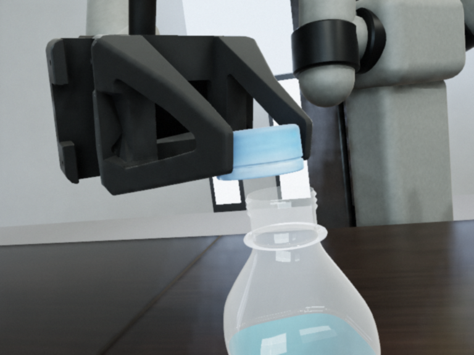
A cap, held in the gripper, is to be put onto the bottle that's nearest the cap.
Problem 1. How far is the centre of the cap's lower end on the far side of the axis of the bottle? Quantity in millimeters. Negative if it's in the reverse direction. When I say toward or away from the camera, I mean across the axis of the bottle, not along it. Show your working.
Lower end at [260, 173], bottle at [280, 193]
Gap along the axis ≈ 10.3 mm
Pushed straight on, it lands at [263, 202]
Its miss has a component of 6.8 px toward the camera
Scale that way ≈ 0.56 px/mm
Offset = 6.8 / 0.56 = 12.1 mm
Answer: -12.1
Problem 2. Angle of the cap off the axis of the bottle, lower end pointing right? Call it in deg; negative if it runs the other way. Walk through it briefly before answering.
Lower end at [260, 173]
10 mm back along its center line: [256, 145]
If it were straight, that would be at [256, 145]
The difference has a component of 0.2 px left
At about 2.88 px/mm, that's 0.2 / 2.88 = 0.1 mm
Its upper end leans asin(0.1 / 10) = 1° that way, so its lower end points right
Answer: 1
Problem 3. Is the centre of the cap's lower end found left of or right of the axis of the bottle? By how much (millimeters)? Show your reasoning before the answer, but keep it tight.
Lower end at [260, 173], bottle at [280, 193]
Gap along the axis ≈ 10.3 mm
Pushed straight on, it lands at [263, 202]
Its miss has a component of 17.2 px left
Scale that way ≈ 2.74 px/mm
Offset = 17.2 / 2.74 = 6.3 mm
Answer: Left, 6.3 mm
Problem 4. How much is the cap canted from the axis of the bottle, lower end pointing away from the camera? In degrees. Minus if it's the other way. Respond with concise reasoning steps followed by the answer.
If it were straight, the cap would be seen about 81° from end-on
It's seen about 85° from end-on
Its upper end leans 85 - 81 = 4° away from the camera, so its lower end points toward the camera
Answer: -4
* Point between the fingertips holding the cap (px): [272, 146]
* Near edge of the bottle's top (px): [281, 201]
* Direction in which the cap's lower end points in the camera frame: [0.13, 0.99, 0.09]
